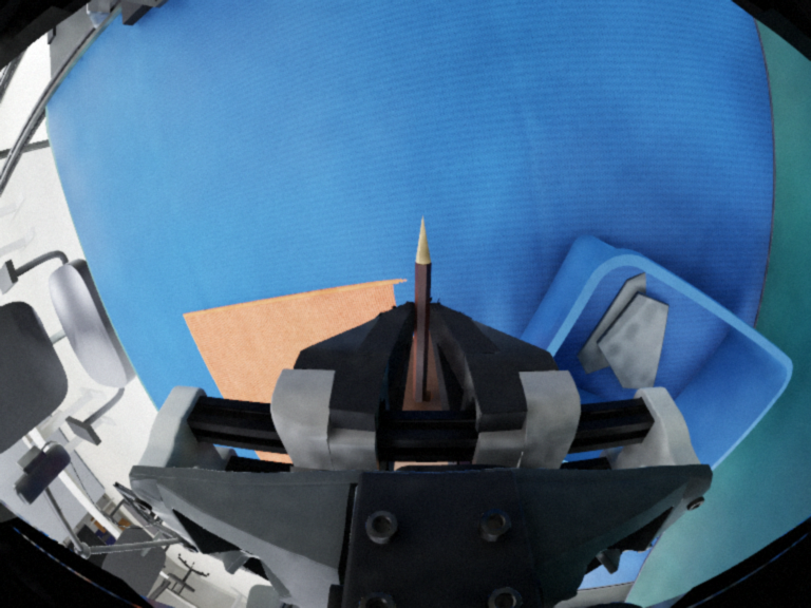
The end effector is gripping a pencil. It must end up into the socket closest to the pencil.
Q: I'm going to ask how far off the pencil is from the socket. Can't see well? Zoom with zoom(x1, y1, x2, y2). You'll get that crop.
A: zoom(390, 300, 500, 410)
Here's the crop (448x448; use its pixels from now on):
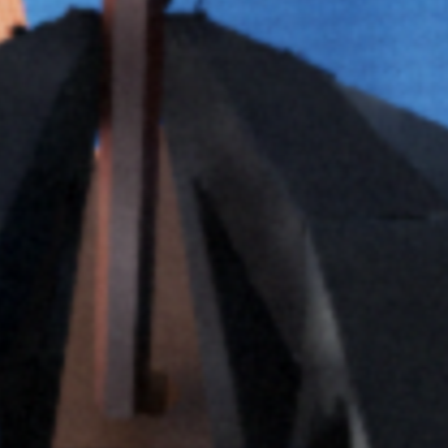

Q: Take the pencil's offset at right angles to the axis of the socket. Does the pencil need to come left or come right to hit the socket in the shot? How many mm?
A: Right, 3.1 mm

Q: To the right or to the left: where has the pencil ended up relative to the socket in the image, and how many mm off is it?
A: To the left, 3.1 mm

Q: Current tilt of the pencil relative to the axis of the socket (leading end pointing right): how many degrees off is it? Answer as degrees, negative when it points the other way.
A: 1

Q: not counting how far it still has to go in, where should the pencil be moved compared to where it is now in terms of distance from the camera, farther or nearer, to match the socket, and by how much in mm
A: farther, 5.4 mm

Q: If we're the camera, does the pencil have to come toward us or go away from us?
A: away from us

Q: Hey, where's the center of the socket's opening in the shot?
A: (145,392)

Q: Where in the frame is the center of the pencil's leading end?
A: (120,405)

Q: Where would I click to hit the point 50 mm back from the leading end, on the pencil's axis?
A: (134,67)

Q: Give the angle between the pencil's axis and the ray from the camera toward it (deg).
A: 48 degrees

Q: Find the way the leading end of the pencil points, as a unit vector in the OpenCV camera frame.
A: [-0.01, 0.89, 0.45]

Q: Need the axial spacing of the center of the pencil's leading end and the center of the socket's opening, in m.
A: 0.0023 m

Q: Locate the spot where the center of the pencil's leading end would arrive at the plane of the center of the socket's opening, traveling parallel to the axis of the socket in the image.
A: (120,418)
